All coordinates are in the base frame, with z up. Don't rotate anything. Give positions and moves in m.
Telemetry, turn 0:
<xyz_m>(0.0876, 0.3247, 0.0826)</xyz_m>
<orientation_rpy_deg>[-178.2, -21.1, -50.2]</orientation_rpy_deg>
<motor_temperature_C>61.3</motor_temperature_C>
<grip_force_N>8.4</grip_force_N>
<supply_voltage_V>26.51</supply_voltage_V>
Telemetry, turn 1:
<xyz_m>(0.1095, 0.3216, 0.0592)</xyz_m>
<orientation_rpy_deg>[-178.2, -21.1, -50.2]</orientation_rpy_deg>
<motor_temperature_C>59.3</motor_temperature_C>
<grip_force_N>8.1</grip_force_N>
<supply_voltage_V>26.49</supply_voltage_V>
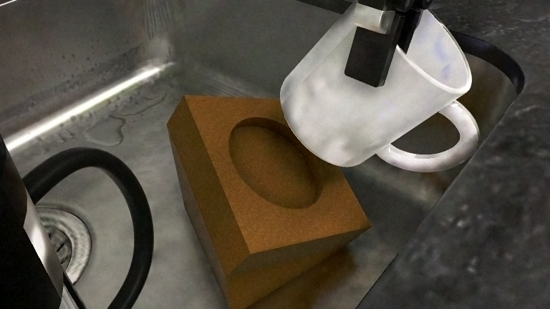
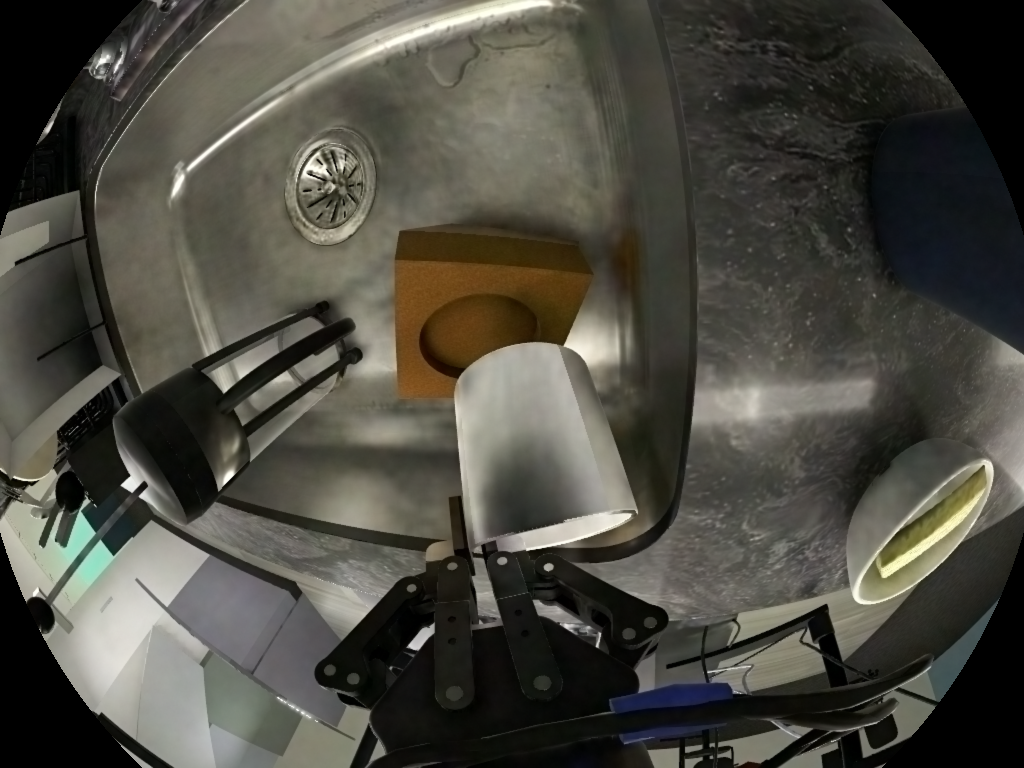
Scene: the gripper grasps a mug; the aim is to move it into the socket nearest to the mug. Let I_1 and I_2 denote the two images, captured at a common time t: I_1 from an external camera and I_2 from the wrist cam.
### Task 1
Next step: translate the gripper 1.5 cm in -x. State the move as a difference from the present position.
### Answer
(-0.0150, 0.0000, 0.0000)
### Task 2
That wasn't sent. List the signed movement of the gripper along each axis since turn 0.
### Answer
(0.0219, -0.0031, -0.0234)
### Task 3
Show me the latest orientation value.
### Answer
[-178.2, -21.1, -50.2]
